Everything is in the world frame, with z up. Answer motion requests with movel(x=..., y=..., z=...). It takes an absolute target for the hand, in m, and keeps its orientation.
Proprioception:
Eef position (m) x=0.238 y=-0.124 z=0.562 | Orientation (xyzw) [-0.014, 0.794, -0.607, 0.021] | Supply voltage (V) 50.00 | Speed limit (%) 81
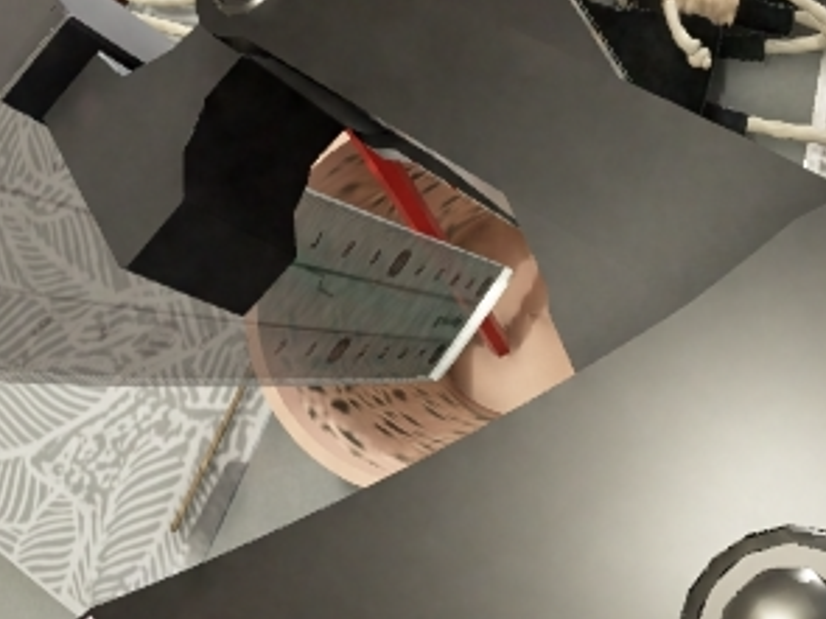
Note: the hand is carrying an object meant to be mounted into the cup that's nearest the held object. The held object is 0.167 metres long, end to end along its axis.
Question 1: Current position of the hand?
x=0.238 y=-0.124 z=0.562
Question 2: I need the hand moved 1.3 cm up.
movel(x=0.238, y=-0.124, z=0.575)
